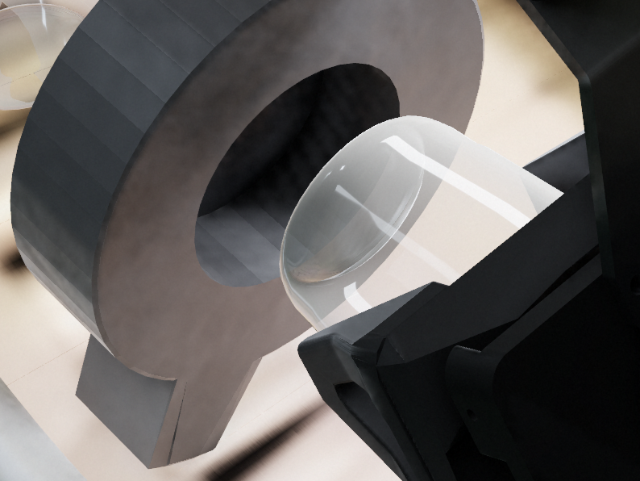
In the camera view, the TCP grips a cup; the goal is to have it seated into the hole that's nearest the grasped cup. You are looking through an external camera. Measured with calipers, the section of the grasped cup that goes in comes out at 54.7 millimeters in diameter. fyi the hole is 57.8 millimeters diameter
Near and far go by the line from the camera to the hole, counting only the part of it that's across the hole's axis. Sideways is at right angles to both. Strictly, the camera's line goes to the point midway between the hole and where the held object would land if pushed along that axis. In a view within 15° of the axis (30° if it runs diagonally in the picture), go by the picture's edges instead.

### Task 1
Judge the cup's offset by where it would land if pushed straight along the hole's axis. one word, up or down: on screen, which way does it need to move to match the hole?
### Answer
down
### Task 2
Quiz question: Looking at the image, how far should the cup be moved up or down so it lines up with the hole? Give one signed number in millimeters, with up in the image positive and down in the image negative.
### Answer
-3.5 mm
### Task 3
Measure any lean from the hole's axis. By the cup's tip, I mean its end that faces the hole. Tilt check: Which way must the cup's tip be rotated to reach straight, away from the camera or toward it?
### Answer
The tip must be rotated 2° away from the camera.
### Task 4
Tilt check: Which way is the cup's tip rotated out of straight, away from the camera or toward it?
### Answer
The tip is rotated 2° toward the camera.
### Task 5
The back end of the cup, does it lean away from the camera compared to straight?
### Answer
Yes
